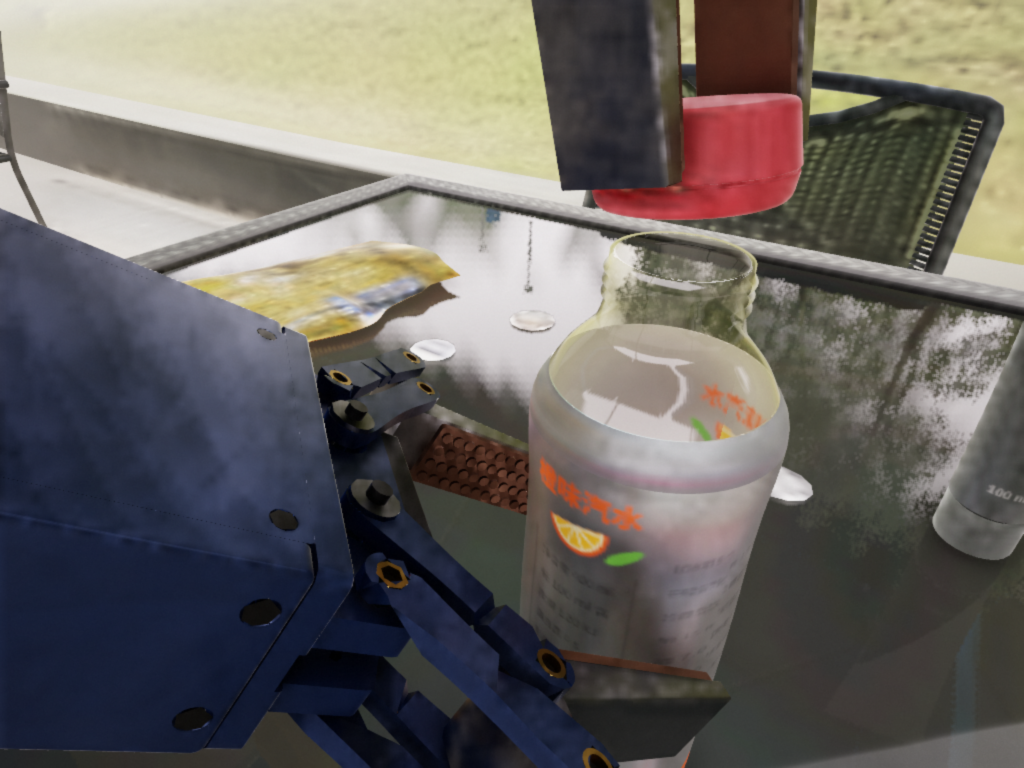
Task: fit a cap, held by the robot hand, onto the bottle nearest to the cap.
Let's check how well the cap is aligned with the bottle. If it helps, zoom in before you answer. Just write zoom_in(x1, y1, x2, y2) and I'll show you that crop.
zoom_in(580, 120, 850, 390)
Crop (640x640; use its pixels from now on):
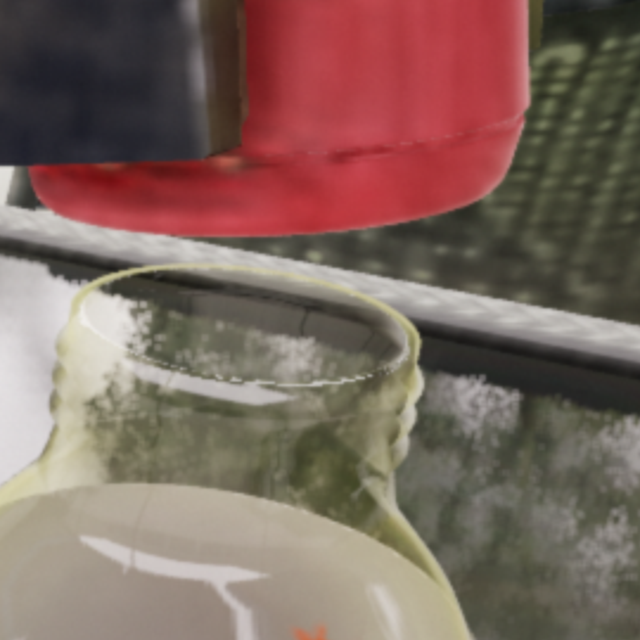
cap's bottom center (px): (261, 191)
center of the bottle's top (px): (242, 319)
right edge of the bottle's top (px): (422, 341)
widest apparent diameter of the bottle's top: 354 px
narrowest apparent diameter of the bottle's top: 117 px
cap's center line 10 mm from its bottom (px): (265, 64)
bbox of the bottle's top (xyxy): [69, 263, 420, 386]
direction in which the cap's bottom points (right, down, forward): [0.08, 0.90, 0.43]
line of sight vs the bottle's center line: 71 deg
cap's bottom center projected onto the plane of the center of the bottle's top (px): (239, 318)
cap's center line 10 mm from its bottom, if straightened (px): (282, 65)
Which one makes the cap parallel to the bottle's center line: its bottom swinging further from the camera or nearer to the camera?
further
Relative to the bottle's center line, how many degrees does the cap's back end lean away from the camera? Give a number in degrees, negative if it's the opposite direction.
4
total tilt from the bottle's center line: 9 deg
